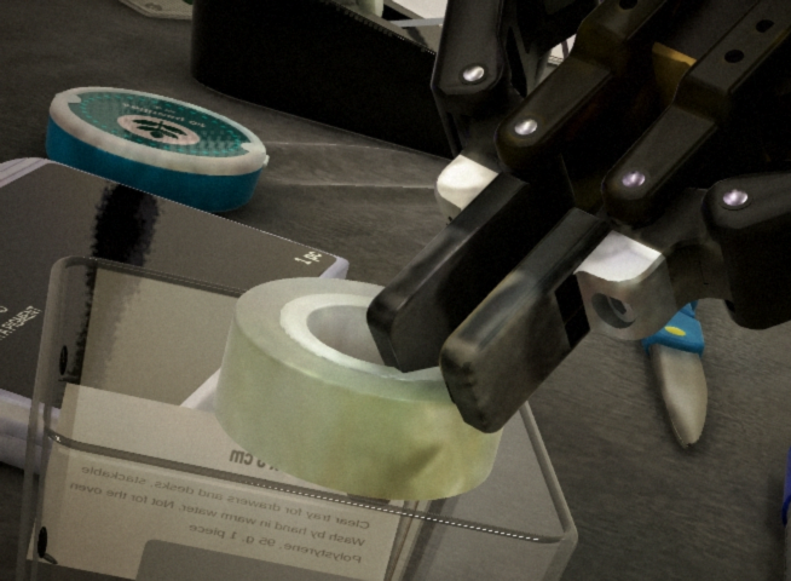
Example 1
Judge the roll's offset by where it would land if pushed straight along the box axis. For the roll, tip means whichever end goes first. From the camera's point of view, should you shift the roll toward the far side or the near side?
The far side
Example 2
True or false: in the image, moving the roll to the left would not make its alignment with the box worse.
True
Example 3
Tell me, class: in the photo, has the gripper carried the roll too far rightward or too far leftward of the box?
It has carried it too far rightward.
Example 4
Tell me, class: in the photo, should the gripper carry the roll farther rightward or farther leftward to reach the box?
It should carry it farther leftward.
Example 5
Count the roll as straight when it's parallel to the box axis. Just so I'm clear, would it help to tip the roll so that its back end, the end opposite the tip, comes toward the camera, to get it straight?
No
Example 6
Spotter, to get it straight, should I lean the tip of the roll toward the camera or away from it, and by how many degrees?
Toward the camera, 3°
